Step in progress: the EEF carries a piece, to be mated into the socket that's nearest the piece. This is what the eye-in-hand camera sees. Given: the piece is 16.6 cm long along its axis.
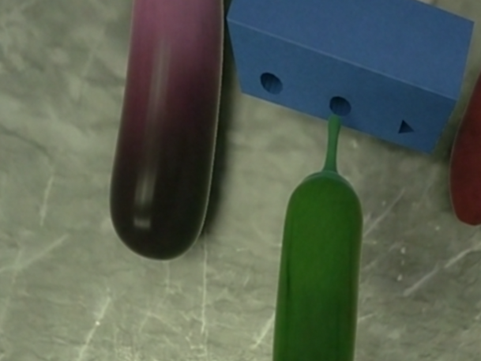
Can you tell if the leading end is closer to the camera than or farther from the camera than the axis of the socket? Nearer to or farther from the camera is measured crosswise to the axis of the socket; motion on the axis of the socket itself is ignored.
closer
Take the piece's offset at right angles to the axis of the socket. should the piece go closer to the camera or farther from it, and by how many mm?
farther from the camera, 3.7 mm
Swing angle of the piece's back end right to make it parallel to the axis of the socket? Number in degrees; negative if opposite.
-9
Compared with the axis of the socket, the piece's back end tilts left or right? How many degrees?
9° right
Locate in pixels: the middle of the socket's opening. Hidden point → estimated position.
(340, 106)
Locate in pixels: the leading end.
(334, 118)
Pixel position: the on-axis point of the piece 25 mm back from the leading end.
(329, 183)
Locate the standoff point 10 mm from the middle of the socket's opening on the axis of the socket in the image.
(334, 129)
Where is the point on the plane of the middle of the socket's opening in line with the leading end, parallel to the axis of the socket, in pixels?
(340, 98)
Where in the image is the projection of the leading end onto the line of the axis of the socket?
(334, 126)
